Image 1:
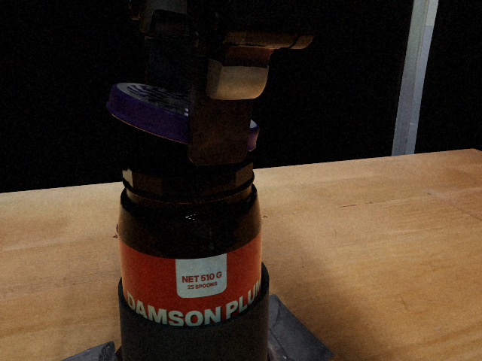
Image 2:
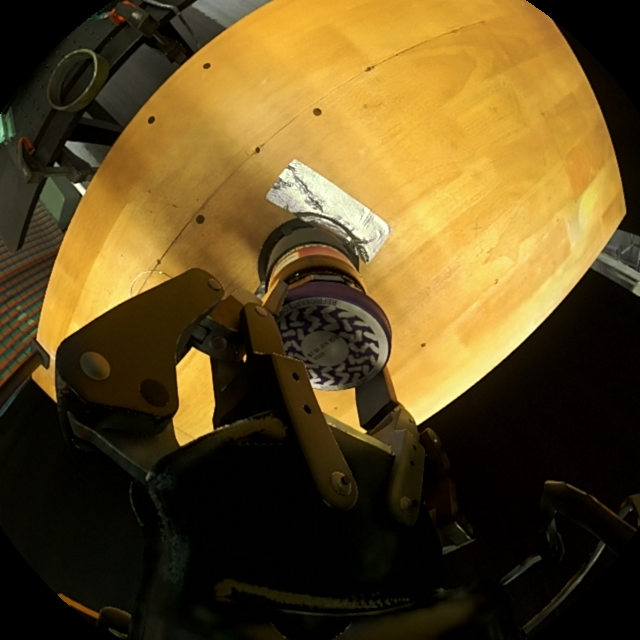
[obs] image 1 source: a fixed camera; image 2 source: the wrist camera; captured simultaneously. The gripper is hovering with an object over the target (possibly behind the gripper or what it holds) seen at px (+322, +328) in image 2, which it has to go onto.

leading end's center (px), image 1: [183, 125]
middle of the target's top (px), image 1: [189, 155]
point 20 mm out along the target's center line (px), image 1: [187, 113]
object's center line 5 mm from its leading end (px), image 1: [186, 114]
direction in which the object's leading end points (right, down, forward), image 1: [-0.29, 0.91, 0.28]
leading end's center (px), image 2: [326, 338]
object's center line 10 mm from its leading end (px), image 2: [324, 351]
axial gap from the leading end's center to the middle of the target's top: 14.8 mm
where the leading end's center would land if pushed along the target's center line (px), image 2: [323, 324]
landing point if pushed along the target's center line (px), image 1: [185, 156]
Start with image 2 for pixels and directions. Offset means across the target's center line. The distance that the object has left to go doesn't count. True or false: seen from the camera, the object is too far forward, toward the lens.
True
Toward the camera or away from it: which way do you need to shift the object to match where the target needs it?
Away
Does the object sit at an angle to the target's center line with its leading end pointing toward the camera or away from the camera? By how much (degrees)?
toward, 8°
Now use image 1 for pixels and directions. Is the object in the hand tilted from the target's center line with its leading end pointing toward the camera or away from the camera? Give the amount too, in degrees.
toward, 2°
